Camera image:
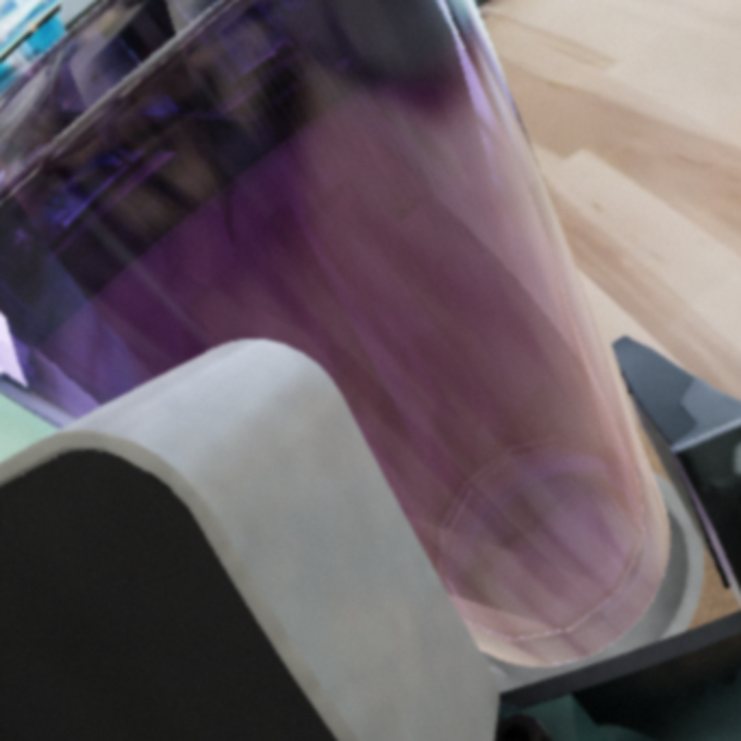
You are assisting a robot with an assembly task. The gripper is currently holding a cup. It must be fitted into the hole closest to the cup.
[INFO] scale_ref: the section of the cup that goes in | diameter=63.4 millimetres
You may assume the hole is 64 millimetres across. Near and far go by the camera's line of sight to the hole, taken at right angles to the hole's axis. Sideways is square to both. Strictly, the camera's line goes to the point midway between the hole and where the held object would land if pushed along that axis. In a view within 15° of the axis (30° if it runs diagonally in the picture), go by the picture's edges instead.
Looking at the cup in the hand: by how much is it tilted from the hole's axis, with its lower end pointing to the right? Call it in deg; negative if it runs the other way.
0.0
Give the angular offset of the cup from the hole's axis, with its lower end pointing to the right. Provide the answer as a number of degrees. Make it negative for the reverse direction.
0.0
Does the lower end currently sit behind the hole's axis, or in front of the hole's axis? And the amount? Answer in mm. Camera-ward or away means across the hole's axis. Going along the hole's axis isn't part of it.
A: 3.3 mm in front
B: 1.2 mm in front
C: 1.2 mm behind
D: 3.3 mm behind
D
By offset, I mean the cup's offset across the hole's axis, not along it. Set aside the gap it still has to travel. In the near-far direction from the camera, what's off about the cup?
It's too far from the camera.
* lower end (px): [554, 553]
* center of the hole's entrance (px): [569, 574]
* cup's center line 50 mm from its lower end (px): [468, 459]
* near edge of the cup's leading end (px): [629, 632]
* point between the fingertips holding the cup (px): [468, 425]
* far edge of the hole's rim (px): [504, 503]
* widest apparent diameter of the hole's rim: 240 px
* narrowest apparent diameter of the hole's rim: 206 px
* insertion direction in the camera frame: [0.42, 0.59, 0.69]
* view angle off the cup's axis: 32.0°
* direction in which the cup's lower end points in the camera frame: [0.42, 0.59, 0.68]
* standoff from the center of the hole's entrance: 7.2 mm
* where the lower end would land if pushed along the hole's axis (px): [564, 564]
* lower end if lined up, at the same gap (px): [559, 564]
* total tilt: 0.3°
